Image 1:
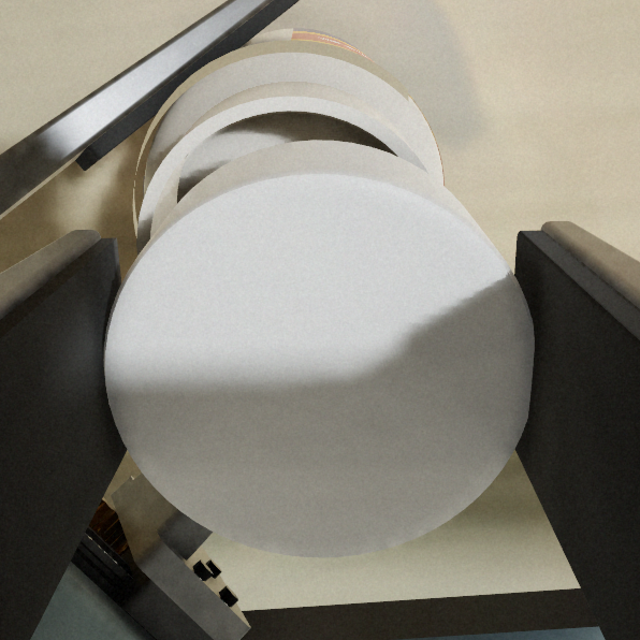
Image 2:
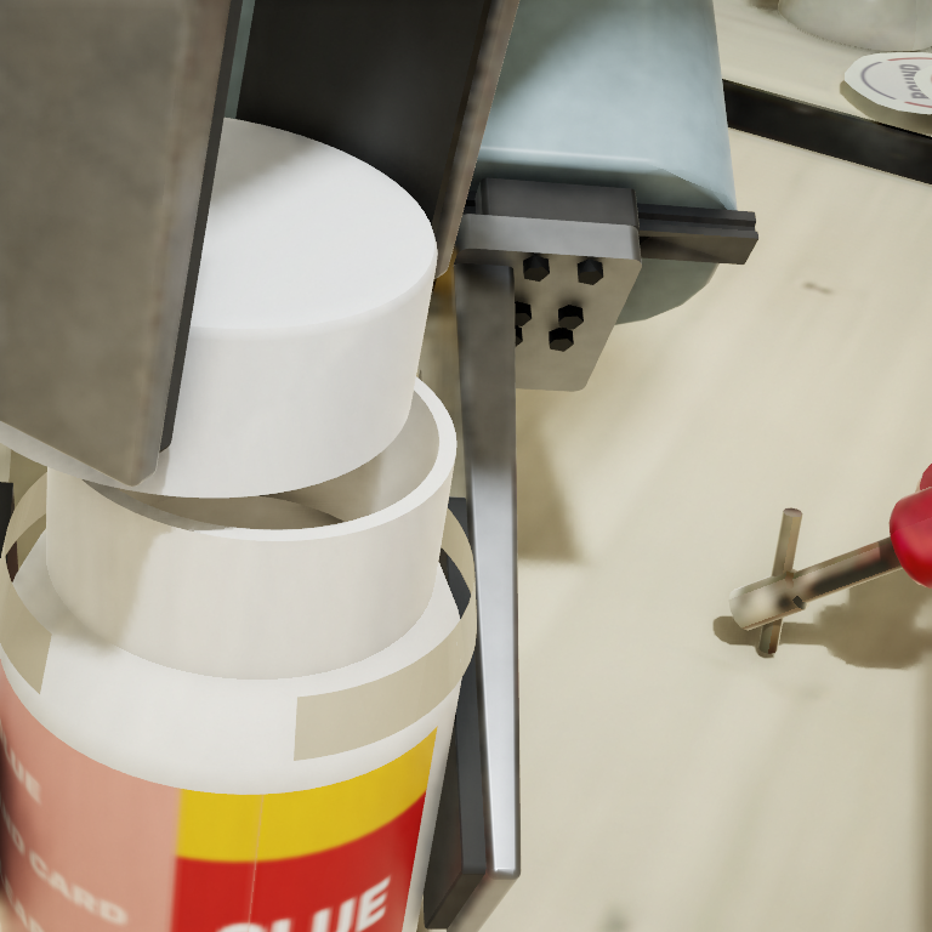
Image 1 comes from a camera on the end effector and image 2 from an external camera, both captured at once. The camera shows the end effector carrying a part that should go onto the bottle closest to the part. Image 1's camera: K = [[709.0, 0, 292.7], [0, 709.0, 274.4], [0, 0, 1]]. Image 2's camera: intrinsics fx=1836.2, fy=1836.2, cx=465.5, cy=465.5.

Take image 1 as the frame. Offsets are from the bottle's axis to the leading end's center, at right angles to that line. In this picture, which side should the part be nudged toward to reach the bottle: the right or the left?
It should be nudged toward the left.
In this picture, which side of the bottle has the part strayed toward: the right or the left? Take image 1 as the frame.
It has strayed toward the right.
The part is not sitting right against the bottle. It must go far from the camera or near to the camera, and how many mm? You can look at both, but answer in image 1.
Near to the camera, by 8.0 mm.
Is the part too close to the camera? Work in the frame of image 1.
No.
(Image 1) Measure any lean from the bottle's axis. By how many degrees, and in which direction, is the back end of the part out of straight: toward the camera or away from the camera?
2°, toward the camera
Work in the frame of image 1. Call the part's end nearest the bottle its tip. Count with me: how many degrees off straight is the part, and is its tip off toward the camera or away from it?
2 degrees, away from the camera.
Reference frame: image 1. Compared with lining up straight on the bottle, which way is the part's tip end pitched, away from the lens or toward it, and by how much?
Away from the lens, 2°
